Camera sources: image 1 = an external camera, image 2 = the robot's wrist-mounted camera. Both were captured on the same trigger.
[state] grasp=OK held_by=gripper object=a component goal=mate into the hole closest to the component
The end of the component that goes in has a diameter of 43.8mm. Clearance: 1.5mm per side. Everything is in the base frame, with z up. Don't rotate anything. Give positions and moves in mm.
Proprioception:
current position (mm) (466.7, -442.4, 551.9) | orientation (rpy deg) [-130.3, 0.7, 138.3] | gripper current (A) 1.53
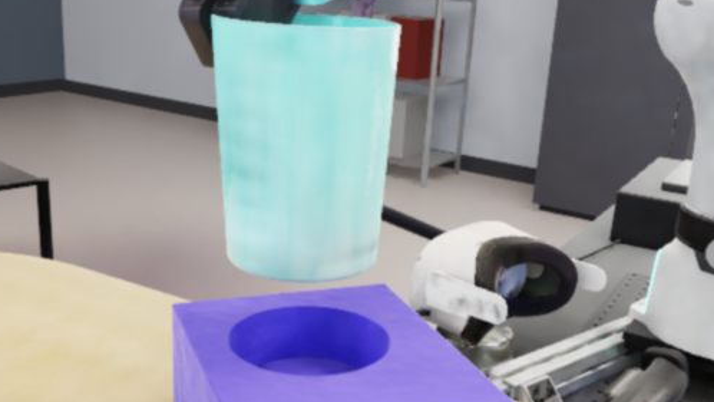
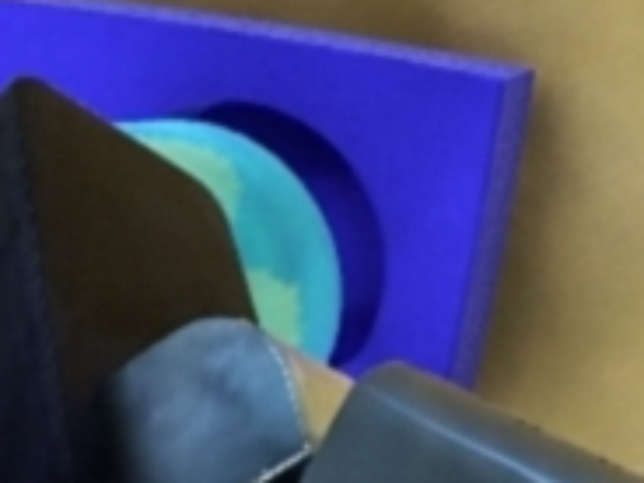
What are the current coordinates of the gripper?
(466.7, -442.4, 551.9)

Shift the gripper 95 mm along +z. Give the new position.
(466.7, -442.4, 646.9)
